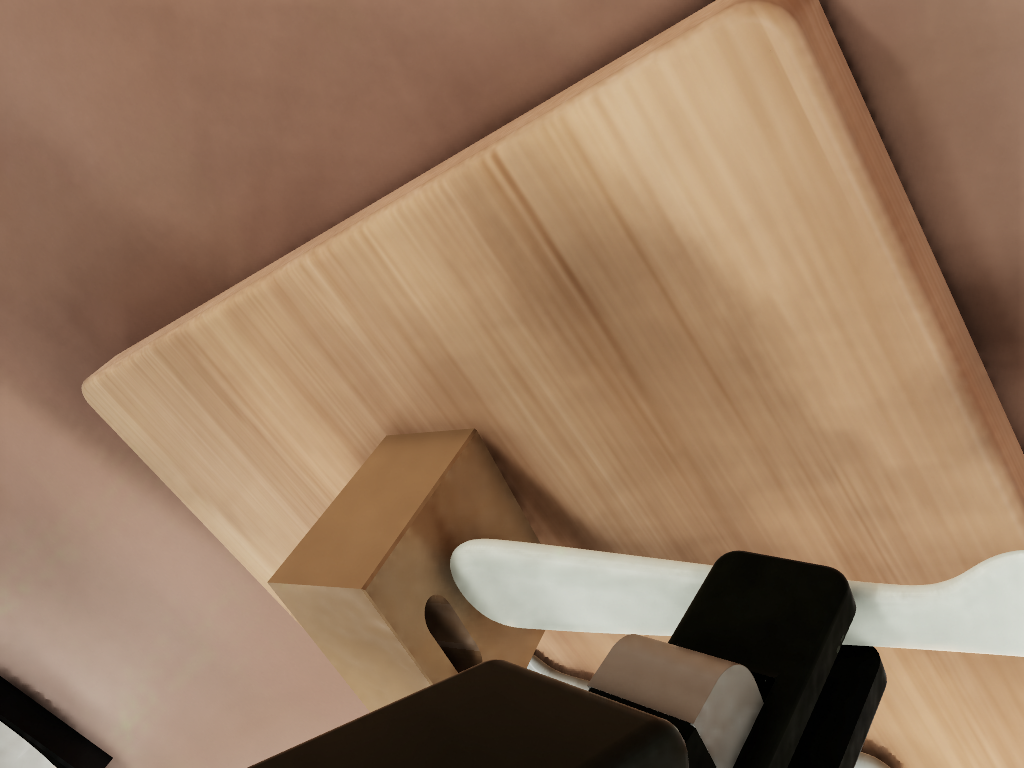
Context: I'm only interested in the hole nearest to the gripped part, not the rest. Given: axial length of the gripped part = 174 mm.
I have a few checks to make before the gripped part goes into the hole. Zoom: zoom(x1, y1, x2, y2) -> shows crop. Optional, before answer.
zoom(300, 318, 750, 768)
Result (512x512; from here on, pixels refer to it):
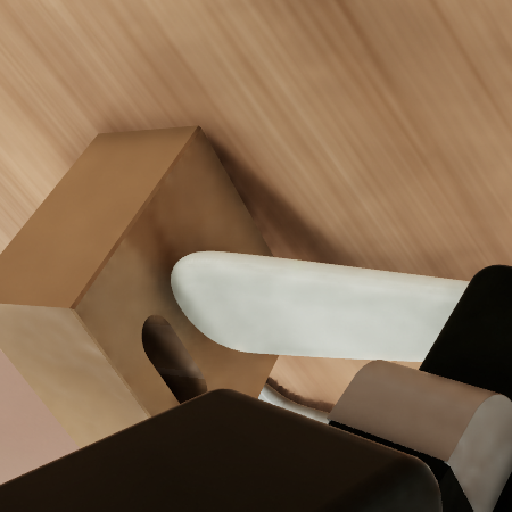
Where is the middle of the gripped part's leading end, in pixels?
(181, 298)
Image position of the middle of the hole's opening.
(176, 365)
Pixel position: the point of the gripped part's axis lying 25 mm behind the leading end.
(290, 308)
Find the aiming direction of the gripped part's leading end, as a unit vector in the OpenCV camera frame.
[-0.79, 0.08, 0.60]
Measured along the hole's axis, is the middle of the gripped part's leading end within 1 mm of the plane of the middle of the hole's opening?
yes
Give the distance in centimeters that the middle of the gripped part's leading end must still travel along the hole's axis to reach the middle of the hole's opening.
0.03 cm
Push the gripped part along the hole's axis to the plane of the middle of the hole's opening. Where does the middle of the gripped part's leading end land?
(180, 298)
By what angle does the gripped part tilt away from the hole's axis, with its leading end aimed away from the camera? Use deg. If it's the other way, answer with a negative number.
+1.2
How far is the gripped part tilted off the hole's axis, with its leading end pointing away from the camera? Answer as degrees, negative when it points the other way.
+1.2
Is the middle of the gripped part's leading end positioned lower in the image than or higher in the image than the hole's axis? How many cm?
higher, 1.22 cm
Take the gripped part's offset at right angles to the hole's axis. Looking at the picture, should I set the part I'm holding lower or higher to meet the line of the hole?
lower
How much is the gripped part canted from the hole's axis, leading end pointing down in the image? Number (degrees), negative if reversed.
-1.4
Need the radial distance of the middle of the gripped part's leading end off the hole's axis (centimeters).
1.22 cm
